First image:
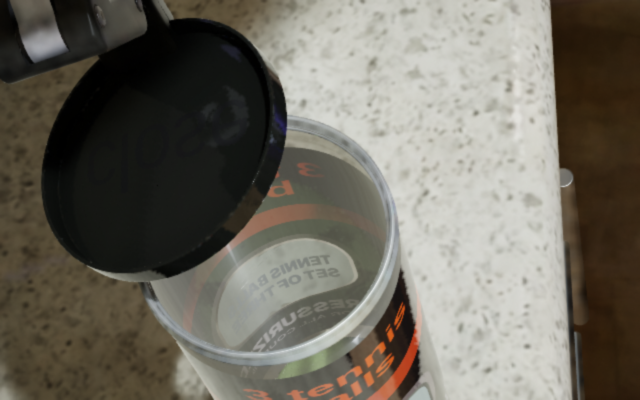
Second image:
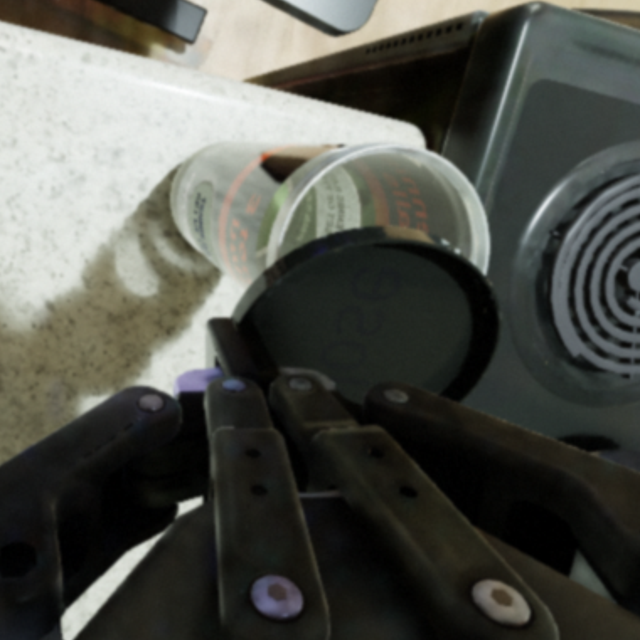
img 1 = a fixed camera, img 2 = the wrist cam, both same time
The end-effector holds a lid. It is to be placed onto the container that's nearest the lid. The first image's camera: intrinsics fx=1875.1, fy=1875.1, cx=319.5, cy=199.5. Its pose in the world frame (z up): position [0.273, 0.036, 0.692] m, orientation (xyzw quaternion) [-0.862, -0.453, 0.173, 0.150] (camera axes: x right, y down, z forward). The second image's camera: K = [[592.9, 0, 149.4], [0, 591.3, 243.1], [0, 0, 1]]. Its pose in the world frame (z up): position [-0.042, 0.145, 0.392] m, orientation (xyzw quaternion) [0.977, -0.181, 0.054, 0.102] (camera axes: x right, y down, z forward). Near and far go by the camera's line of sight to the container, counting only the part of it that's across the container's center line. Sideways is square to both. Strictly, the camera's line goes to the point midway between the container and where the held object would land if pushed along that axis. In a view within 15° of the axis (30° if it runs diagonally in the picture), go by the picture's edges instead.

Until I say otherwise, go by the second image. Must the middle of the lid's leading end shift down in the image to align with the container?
no
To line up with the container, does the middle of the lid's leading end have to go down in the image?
no
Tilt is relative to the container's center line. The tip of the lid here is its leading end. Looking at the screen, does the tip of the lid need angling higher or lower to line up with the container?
Lower
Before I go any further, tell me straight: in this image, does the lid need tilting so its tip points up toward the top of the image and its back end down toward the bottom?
No
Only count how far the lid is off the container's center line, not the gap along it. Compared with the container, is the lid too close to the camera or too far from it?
Too close
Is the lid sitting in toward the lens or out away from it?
in
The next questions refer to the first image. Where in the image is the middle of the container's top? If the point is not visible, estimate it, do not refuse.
(261, 231)
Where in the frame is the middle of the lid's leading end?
(169, 154)
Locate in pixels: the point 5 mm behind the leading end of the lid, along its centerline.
(159, 146)
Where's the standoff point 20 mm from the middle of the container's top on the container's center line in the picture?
(248, 202)
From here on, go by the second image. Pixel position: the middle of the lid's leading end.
(353, 339)
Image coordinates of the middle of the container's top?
(384, 261)
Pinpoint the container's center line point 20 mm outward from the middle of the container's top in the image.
(420, 275)
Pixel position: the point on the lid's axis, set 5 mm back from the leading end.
(359, 350)
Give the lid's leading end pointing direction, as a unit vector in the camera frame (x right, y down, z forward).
[-0.04, -0.50, 0.87]
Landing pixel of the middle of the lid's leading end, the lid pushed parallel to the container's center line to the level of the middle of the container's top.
(322, 318)
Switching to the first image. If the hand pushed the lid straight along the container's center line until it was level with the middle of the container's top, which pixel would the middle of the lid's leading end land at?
(186, 185)
